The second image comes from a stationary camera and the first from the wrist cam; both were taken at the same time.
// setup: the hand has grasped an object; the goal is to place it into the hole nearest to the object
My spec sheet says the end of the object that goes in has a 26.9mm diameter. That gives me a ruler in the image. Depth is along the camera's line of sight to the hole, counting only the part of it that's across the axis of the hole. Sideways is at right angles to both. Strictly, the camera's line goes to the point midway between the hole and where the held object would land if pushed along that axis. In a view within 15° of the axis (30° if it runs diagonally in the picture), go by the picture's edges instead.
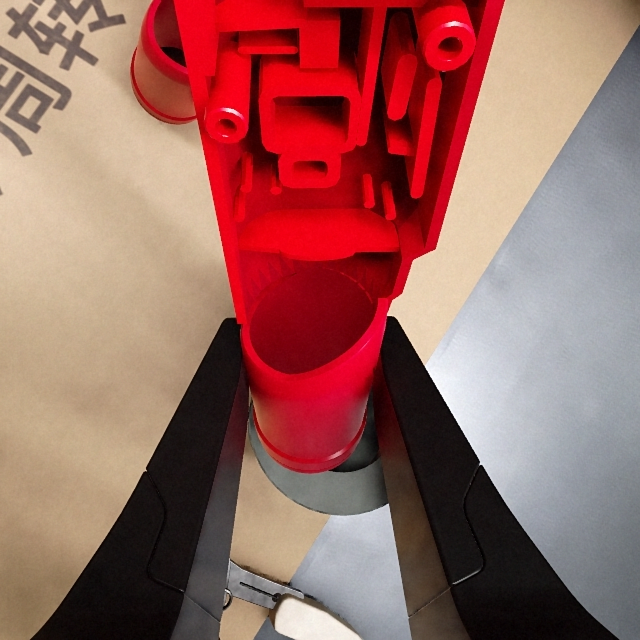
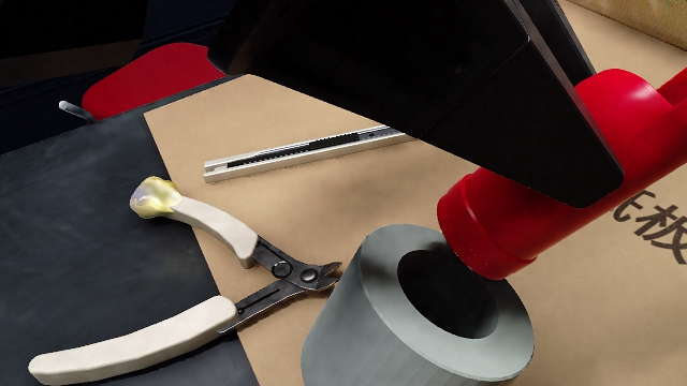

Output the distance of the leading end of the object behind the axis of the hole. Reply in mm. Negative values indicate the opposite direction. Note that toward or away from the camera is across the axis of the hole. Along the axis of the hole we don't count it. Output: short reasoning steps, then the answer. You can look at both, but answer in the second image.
Leading end at [472, 236], hole at [448, 291]
Gap along the axis ≈ 12.4 mm
Pushed straight in, it lands at [448, 268]
Its miss has a component of 17.8 px away from the viewer
Scale that way ≈ 2.08 px/mm
Offset = 17.8 / 2.08 = 8.6 mm
Answer: 8.6
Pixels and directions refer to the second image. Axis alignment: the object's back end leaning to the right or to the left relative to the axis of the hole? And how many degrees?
15° right
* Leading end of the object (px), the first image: [309, 422]
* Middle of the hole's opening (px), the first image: [341, 416]
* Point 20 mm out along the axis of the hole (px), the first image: [346, 405]
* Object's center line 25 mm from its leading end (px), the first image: [310, 378]
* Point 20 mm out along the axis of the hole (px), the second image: [490, 236]
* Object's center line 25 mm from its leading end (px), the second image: [549, 180]
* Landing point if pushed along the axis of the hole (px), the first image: [310, 428]
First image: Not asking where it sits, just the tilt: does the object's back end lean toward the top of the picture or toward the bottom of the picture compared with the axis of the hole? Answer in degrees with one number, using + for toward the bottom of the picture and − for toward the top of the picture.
-15
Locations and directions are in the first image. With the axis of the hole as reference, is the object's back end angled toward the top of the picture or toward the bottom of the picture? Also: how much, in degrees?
15° up
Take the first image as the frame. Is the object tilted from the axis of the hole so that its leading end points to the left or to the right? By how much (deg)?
0°
